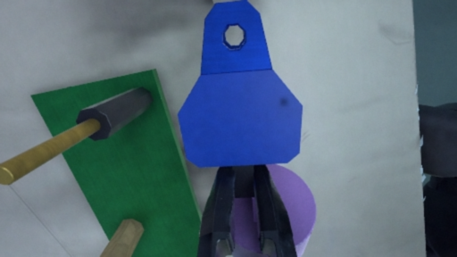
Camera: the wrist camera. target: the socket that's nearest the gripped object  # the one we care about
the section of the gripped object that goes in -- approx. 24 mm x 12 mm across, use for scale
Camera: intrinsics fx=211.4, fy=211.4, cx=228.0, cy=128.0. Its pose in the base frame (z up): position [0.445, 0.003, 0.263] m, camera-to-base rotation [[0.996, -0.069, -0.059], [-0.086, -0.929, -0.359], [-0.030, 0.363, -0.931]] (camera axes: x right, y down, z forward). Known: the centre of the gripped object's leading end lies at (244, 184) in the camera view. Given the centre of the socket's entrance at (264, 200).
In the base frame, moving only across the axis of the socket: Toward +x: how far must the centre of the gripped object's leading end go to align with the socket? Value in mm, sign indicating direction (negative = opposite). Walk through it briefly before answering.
Move to the right ≈ 12.7 mm, along [1.00, -0.03, 0.07]
Move away from the viewer ≈ -6.8 mm, along [0.08, 0.34, -0.94]
x: 12.7 × 1.0 + -6.8 × 0.08 = 12.2 mm
Answer: 12.2
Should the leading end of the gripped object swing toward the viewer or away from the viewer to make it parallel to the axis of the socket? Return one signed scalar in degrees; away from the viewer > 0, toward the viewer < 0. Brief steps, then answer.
If it were straight, the gripped object would be seen about 34° from end-on
It's seen about 50° from end-on
Its tail end leans 50 - 34 = 16° away from the viewer, so its leading end points toward the viewer
Answer: 16
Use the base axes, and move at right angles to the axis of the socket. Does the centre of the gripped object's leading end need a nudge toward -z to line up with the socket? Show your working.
Move to the right ≈ 12.7 mm, along [1.00, -0.03, 0.07]
Move away from the viewer ≈ -6.8 mm, along [0.08, 0.34, -0.94]
z: 12.7 × 0.07 + -6.8 × -0.94 = 7.3 mm
Answer: No
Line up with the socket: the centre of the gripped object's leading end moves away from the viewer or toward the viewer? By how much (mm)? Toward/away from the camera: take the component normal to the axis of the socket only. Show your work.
Leading end at (244, 184), socket at (264, 200)
Gap along the axis ≈ 6.8 mm
Pushed straight in, it lands at (244, 190)
Its miss has a component of 9.4 px away from the viewer
Scale that way ≈ 1.38 px/mm
Offset = 9.4 / 1.38 = 6.8 mm
Answer: Toward, 6.8 mm
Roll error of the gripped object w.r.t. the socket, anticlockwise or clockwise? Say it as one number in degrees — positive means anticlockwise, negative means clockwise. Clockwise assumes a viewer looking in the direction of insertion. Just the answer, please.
0
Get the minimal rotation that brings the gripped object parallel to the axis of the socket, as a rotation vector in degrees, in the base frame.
[16, 0, 0]
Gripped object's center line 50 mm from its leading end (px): (239, 112)
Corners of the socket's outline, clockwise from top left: (250, 182), (273, 181), (280, 221), (253, 221)
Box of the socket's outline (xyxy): [250, 181, 280, 221]
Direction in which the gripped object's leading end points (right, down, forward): [0.09, 0.90, 0.43]
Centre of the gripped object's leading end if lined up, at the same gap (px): (264, 194)
